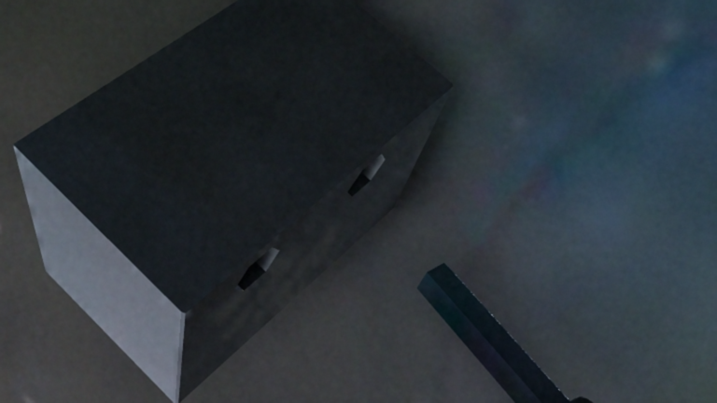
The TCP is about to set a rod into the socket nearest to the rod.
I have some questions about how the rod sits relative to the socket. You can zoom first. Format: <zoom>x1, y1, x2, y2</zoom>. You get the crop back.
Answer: <zoom>220, 63, 560, 403</zoom>
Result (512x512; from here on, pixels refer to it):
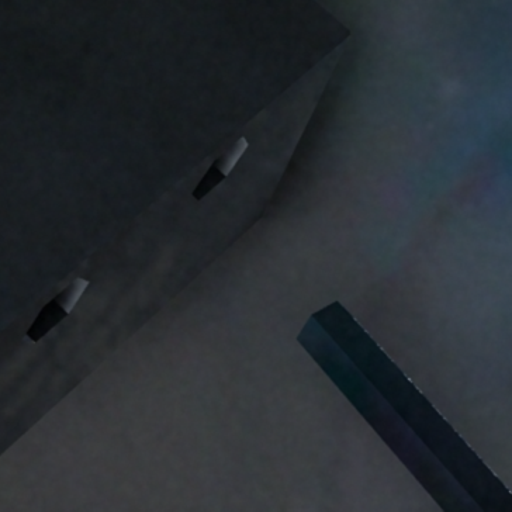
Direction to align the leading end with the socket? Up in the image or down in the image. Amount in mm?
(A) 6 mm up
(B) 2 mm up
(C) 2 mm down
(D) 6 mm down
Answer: A
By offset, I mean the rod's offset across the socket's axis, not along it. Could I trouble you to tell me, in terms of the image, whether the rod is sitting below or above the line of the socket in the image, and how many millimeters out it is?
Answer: Below, 6 mm
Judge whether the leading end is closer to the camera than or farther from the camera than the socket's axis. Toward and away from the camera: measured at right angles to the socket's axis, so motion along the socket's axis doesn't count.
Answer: farther
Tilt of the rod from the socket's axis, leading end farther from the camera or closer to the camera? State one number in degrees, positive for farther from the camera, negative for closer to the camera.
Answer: 21
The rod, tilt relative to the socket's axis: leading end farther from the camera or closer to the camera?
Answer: farther
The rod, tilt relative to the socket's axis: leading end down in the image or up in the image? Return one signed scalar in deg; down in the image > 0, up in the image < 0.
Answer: -6
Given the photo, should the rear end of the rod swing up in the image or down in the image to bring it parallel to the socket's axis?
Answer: up
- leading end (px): [321, 324]
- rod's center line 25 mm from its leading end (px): [454, 475]
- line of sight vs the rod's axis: 65°
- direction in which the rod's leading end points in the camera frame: [-0.56, -0.64, 0.53]
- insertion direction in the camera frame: [-0.73, -0.66, 0.20]
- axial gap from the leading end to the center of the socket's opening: 22 mm
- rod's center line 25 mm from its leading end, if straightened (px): [477, 464]
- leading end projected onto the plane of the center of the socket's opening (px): [192, 207]
